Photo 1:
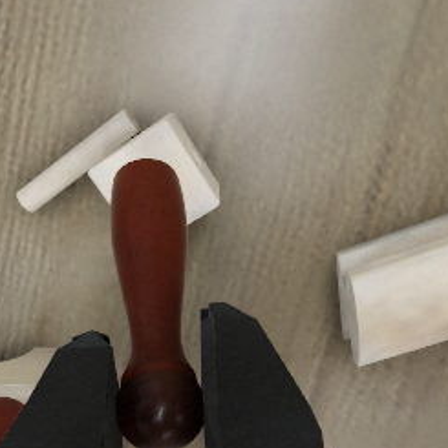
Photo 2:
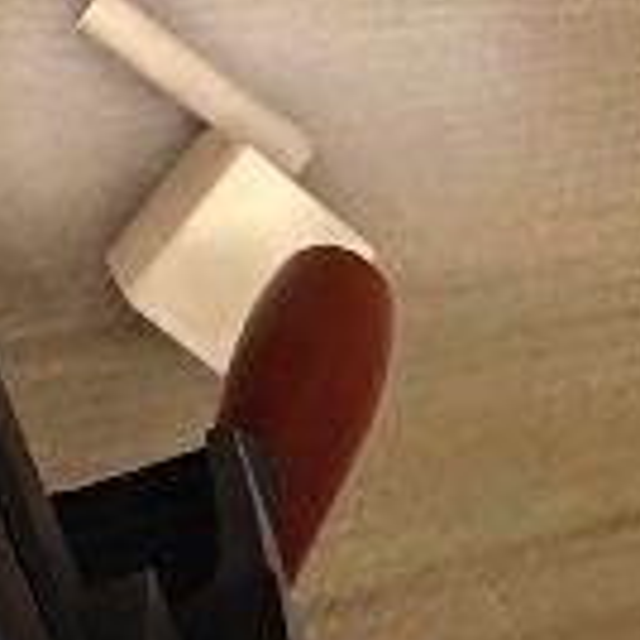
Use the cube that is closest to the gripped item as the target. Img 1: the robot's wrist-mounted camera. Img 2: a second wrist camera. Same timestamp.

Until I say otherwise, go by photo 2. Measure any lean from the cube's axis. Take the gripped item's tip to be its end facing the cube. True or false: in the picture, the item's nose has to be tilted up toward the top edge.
False
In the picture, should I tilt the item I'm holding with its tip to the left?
Yes
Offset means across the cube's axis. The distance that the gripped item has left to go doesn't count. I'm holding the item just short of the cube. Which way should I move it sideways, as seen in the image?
Left.
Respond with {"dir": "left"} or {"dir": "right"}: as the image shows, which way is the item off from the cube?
{"dir": "right"}
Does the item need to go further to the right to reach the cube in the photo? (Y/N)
N
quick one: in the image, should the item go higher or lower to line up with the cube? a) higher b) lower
b
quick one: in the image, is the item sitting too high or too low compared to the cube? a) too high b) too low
a
